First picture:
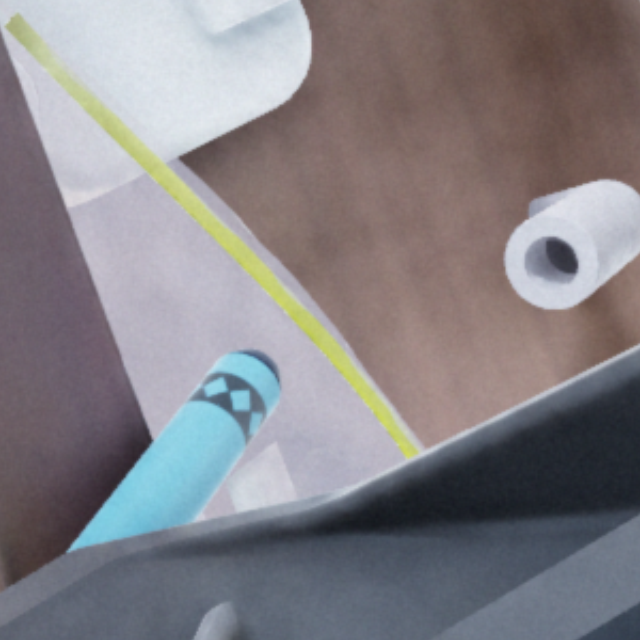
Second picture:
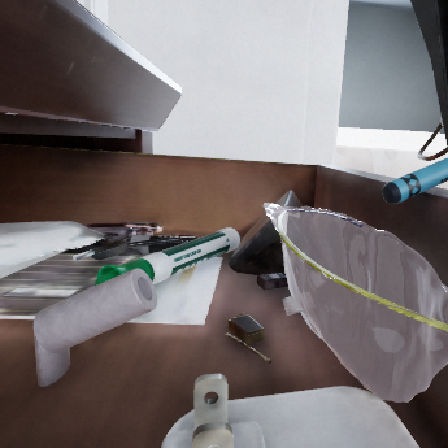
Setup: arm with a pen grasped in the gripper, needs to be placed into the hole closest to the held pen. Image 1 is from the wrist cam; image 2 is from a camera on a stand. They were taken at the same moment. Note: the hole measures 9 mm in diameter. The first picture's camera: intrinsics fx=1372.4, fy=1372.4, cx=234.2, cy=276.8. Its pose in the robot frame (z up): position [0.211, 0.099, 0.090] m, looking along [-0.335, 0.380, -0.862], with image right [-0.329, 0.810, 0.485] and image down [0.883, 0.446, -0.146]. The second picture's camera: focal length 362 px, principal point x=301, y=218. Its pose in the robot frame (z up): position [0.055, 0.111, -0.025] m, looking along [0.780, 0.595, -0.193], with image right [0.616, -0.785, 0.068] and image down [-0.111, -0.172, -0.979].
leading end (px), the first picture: x=258, y=367
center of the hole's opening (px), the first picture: x=550, y=263
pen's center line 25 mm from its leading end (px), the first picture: x=146, y=517
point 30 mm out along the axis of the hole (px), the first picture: x=488, y=307
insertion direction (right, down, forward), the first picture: [0.49, -0.22, 0.84]
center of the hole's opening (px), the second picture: x=145, y=288
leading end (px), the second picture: x=386, y=195
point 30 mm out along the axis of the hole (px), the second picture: x=224, y=253
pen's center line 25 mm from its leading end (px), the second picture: x=439, y=172
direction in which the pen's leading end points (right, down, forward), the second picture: [-0.86, 0.36, -0.36]
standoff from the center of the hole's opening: 88.6 mm
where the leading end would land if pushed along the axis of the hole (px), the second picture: x=141, y=305
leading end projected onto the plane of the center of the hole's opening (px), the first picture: x=518, y=216
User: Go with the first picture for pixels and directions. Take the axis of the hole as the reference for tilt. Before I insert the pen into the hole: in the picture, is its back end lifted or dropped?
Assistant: Dropped
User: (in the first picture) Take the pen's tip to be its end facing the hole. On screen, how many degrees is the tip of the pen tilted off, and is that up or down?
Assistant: 19°, up
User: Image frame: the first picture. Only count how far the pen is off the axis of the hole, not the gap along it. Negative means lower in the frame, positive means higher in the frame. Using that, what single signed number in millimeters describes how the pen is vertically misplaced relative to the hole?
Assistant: +7.1 mm
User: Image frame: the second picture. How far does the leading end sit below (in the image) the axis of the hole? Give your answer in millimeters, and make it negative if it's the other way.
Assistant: 4.7
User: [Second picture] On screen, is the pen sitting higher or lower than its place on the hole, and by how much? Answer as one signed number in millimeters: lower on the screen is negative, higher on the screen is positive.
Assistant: -4.7 mm
